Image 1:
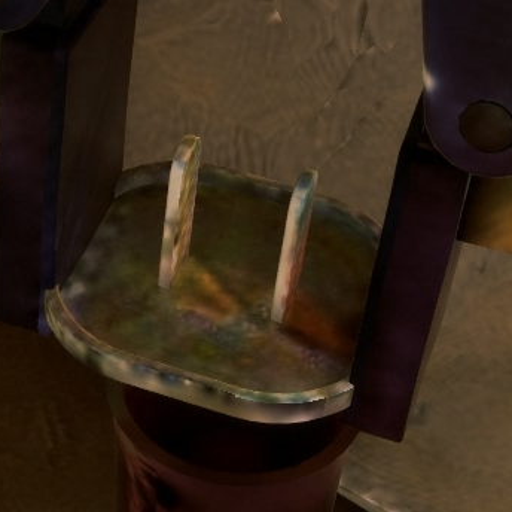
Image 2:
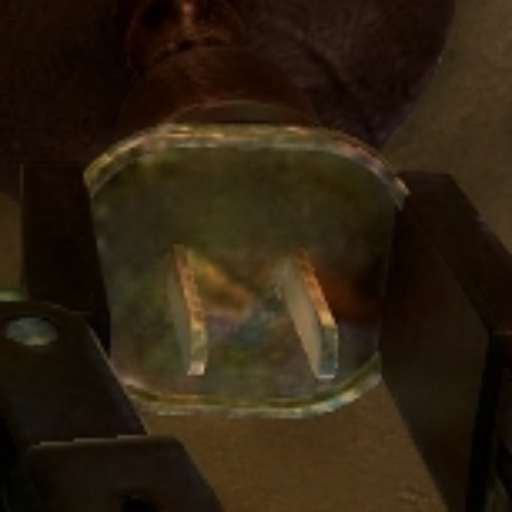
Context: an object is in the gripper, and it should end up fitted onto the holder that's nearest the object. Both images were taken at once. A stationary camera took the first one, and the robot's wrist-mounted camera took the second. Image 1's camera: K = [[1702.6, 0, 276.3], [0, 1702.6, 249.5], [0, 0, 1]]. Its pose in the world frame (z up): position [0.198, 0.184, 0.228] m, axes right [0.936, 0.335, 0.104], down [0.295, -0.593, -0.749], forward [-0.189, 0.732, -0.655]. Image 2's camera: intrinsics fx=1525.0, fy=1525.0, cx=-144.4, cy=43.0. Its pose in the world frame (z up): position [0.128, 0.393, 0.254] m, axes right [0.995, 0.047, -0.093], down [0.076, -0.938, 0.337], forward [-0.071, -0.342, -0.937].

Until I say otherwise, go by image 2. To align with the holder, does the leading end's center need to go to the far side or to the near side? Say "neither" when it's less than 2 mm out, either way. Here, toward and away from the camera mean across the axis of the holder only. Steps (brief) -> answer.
Image 2: leading end at (232,266), holder at (239,222)
Image 1: leading end at (227,295), holder at (237,386)
Let g be the gap along the axis, d the offset away from image 2's camera, and s the offset to the right in image 2
s ≈ -2.2 mm
In image 2 it looks 4.4 mm out along the axis: 0.46 g + 0.89 d + 0.01 s = 4.4
In image 1 it looks 9.6 mm out along the axis: 0.7 g - 0.71 d + 0.09 s = 9.6
Solving: g = 12.5 mm, d = -1.5 mm
Answer: neither

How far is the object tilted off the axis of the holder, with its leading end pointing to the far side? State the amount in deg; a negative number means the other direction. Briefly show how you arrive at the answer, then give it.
If it were straight, the object would be seen about 29° from end-on
It's seen about 30° from end-on
Its rear end leans 30 - 29 = 1° to the far side, so its leading end points to the near side
Answer: -1

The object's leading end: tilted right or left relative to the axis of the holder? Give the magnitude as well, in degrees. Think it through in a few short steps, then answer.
Leading end at (232,266)
10 mm back along its center line: (248,312)
If it were straight, that would be at (246,312)
The difference has a component of 1.8 px right
At about 9.88 px/mm, that's 1.8 / 9.88 = 0.2 mm
Its rear end leans asin(0.2 / 10) = 1° that way, so its leading end points left
Answer: left, 1 degree

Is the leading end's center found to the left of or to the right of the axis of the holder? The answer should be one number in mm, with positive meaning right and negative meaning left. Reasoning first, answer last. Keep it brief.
Leading end at (232,266), holder at (239,222)
Gap along the axis ≈ 12.4 mm
Pushed straight on, it lands at (218,215)
Its miss has a component of 18.8 px left
Scale that way ≈ 8.72 px/mm
Offset = 18.8 / 8.72 = 2.2 mm
Answer: -2.2
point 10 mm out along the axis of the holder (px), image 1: (245,322)
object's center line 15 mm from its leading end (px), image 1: (242,190)
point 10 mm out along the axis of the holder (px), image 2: (252,262)
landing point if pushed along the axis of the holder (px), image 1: (217,375)
